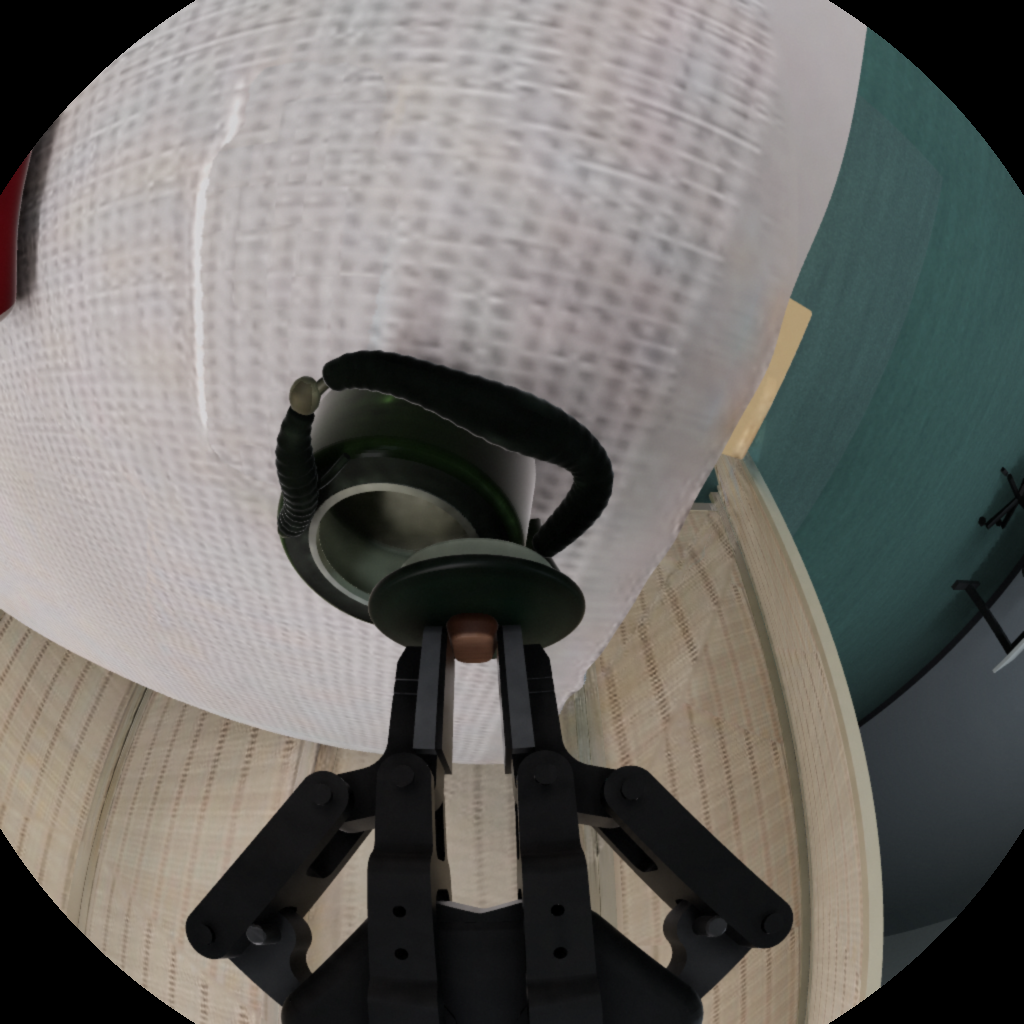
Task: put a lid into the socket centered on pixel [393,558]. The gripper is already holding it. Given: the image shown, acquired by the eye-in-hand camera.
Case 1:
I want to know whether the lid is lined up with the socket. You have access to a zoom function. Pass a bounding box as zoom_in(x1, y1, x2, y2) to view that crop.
zoom_in(280, 310, 790, 820)
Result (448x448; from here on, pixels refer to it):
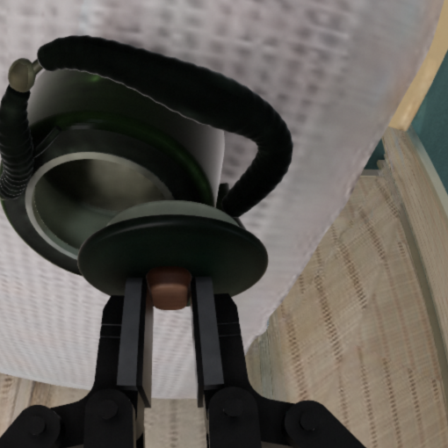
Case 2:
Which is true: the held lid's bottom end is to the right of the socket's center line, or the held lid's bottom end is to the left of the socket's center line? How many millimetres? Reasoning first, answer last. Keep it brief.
Leading end at [172, 239], socket at [99, 218]
Gap along the axis ≈ 11.5 mm
Pushed straight in, it lands at [173, 216]
Its miss has a component of 72.8 px to the right
Scale that way ≈ 2.72 px/mm
Offset = 72.8 / 2.72 = 26.8 mm
So: right, 26.8 mm
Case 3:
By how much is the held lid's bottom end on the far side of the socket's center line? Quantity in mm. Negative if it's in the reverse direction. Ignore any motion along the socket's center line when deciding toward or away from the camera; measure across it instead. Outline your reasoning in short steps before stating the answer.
Leading end at [172, 239], socket at [99, 218]
Gap along the axis ≈ 11.5 mm
Pushed straight in, it lands at [173, 216]
Its miss has a component of 13.0 px nearer to the camera
Scale that way ≈ 1.91 px/mm
Offset = 13.0 / 1.91 = 6.8 mm
So: -6.8
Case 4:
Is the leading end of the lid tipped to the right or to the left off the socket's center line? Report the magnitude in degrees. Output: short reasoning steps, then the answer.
Leading end at [172, 239]
20 mm back along its center line: [173, 294]
If it were straight, that would be at [171, 288]
The difference has a component of 4.0 px to the right
At about 3.22 px/mm, that's 4.0 / 3.22 = 1.2 mm
Its back end leans asin(1.2 / 20) = 3° that way, so its leading end points to the left
So: left, 3°
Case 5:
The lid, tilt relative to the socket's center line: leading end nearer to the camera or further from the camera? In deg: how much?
nearer, 11°
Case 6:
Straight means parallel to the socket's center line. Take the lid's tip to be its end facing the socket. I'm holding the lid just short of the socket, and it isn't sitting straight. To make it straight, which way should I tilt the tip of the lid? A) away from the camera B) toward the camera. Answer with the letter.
A
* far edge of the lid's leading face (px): [162, 269]
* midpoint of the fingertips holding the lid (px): [170, 310]
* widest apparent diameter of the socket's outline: 143 px
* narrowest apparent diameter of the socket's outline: 100 px
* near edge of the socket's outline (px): [103, 160]
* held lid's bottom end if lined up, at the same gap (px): [94, 241]
